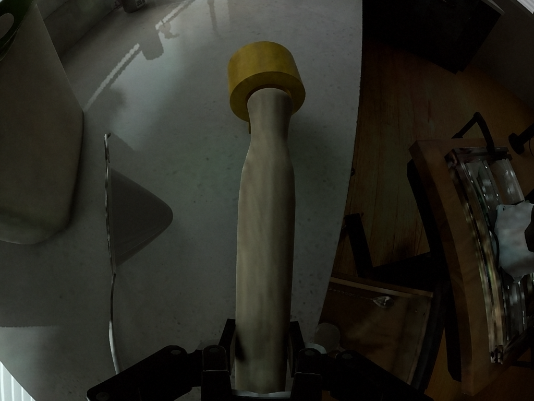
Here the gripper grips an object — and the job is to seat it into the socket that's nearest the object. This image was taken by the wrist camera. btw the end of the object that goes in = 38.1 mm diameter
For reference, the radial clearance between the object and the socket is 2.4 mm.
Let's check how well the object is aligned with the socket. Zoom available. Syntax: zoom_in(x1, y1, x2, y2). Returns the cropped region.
zoom_in(170, 0, 440, 270)
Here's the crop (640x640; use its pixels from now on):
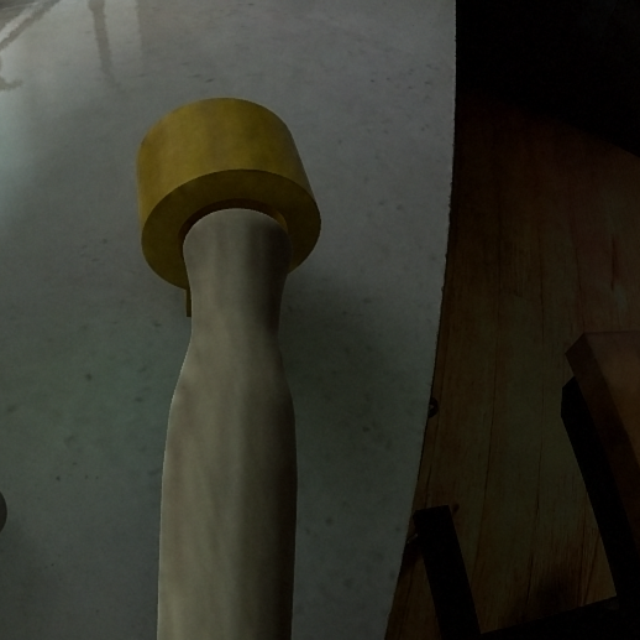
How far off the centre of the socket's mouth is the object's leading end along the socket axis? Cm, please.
1.29 cm
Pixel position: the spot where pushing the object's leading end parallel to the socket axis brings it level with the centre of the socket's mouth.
(233, 213)
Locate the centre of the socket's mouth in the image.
(232, 239)
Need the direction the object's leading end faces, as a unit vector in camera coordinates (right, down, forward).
[0.03, -0.96, 0.28]
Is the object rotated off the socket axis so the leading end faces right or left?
Right
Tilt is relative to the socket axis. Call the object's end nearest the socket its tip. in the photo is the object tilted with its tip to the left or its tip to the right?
right
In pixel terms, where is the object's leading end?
(238, 238)
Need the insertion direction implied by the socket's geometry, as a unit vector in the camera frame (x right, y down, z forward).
[-0.14, -0.93, 0.35]
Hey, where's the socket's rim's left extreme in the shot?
(178, 250)
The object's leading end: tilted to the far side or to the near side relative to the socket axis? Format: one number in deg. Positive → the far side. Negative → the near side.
-3
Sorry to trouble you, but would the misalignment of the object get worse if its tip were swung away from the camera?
No
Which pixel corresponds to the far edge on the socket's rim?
(239, 273)
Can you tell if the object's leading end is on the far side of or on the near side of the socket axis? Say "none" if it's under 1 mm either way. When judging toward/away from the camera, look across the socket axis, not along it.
Near side
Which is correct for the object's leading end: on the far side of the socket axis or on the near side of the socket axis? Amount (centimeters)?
Near side, 1.36 cm
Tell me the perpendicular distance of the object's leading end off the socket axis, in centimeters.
1.38 cm
